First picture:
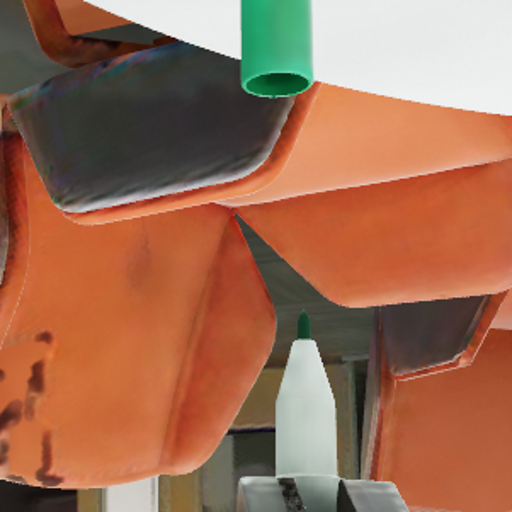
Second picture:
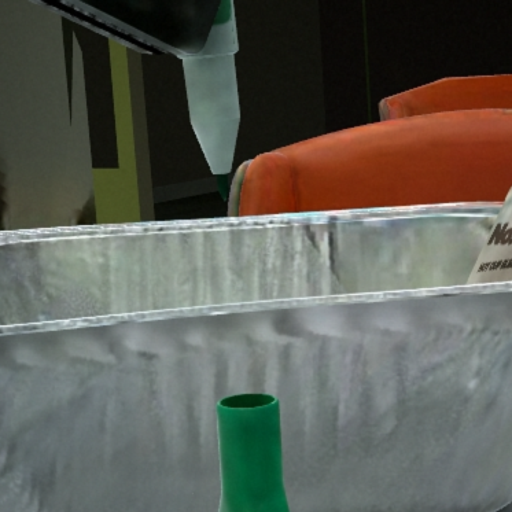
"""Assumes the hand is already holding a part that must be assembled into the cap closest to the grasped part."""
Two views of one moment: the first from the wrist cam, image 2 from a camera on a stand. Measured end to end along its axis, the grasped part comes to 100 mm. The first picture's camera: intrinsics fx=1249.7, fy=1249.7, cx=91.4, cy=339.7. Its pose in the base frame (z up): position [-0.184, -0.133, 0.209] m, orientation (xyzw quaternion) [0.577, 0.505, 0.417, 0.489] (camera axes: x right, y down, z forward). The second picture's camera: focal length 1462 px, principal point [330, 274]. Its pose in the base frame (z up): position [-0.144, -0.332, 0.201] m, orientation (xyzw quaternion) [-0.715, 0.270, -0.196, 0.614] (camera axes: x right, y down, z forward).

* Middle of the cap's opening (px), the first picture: [277, 84]
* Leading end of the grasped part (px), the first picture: [303, 307]
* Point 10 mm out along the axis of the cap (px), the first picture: [278, 148]
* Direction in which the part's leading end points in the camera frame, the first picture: [0.02, -0.97, 0.24]
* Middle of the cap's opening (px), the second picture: [247, 401]
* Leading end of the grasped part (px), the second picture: [225, 202]
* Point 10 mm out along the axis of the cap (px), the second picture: [243, 343]
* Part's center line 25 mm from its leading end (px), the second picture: [207, 53]
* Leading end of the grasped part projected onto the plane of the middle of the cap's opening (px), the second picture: [237, 397]
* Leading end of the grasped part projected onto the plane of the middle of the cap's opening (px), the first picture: [299, 84]

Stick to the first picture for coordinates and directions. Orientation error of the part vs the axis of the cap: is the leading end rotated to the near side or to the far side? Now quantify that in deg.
Far side, 3.7 degrees
